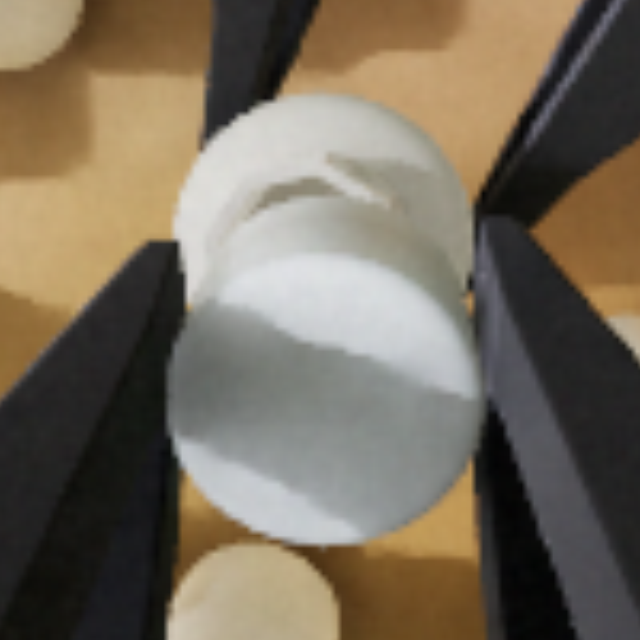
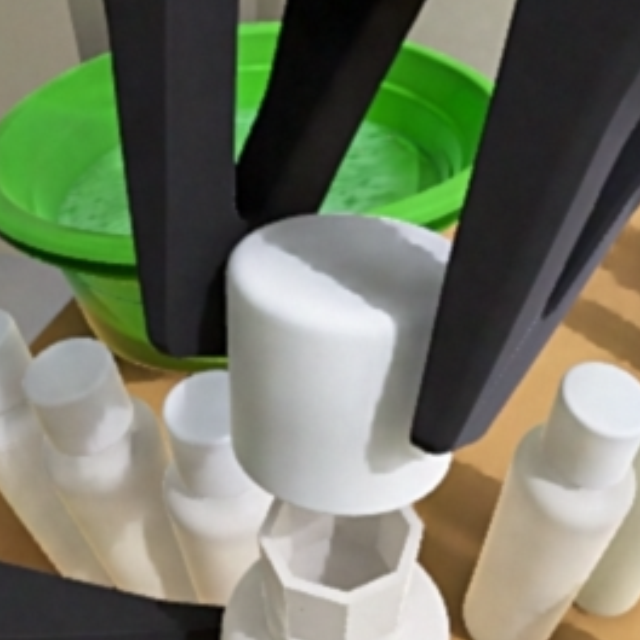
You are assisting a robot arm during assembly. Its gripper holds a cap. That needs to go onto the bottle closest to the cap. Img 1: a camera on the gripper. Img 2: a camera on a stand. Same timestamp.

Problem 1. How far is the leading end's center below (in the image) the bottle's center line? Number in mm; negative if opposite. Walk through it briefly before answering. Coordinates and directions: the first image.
Leading end at (330, 325), bottle at (302, 258)
Gap along the axis ≈ 9.4 mm
Pushed straight on, it lands at (335, 314)
Its miss has a component of 55.3 px down in the image
Scale that way ≈ 9.88 px/mm
Offset = 55.3 / 9.88 = 5.6 mm
=> 5.6

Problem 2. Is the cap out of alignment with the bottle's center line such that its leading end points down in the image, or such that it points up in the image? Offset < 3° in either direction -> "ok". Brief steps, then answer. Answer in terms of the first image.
Leading end at (330, 325)
20 mm back along its center line: (325, 397)
If it were straight, that would be at (316, 355)
The difference has a component of 42.8 px down in the image
At about 12.37 px/mm, that's 42.8 / 12.37 = 3.5 mm
Its rear end leans asin(3.5 / 20) = 10° that way, so its leading end points up in the image
=> Up
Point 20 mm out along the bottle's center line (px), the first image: (285, 275)
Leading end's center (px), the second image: (341, 437)
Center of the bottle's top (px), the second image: (340, 529)
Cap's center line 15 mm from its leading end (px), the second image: (352, 326)
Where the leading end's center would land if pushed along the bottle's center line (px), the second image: (340, 486)
